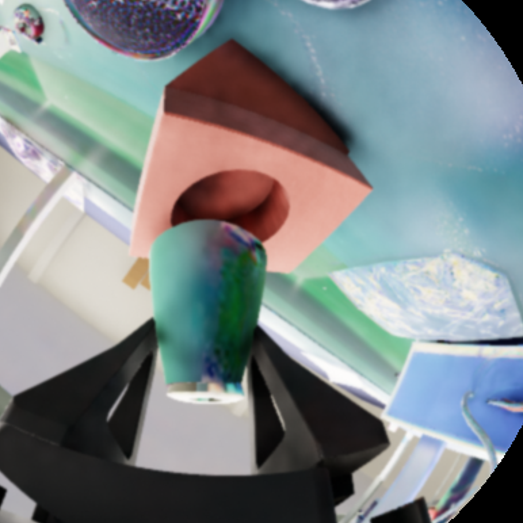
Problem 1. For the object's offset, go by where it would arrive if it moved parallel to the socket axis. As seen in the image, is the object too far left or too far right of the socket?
Too far left
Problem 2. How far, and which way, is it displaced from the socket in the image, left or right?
16 mm left
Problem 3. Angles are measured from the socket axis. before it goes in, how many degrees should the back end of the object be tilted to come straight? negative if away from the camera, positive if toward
-6°
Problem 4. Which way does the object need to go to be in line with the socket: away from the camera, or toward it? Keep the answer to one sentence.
It needs to go toward the camera.
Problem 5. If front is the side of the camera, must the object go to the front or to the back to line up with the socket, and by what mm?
To the front, 13 mm.
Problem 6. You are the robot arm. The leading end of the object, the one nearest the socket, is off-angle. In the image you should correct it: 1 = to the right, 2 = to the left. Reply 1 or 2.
2
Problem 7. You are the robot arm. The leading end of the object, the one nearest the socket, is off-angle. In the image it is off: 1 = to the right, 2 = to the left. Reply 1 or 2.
1
